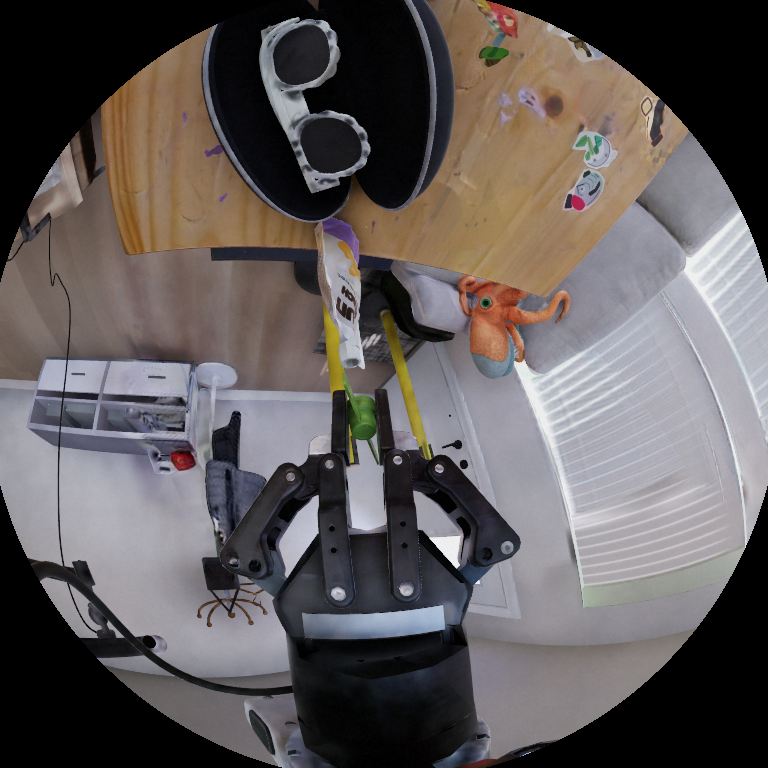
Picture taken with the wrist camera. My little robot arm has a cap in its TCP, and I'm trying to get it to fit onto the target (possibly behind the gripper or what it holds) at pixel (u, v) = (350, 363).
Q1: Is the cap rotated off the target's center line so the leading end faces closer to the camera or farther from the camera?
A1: farther
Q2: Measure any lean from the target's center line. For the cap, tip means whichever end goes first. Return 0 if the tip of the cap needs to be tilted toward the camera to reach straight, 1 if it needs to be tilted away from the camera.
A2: 0
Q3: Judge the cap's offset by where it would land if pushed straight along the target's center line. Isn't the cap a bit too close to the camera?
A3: No
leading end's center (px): (360, 406)
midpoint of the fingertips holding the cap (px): (360, 399)
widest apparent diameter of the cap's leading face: 32 px
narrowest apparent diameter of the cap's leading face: 23 px
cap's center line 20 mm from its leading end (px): (364, 432)
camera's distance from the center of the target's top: 16.3 cm
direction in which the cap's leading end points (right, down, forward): [-0.18, -0.61, 0.77]
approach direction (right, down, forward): [-0.21, -0.88, 0.43]
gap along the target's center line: 26.6 mm
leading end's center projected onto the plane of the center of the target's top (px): (352, 366)
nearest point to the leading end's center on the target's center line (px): (358, 403)
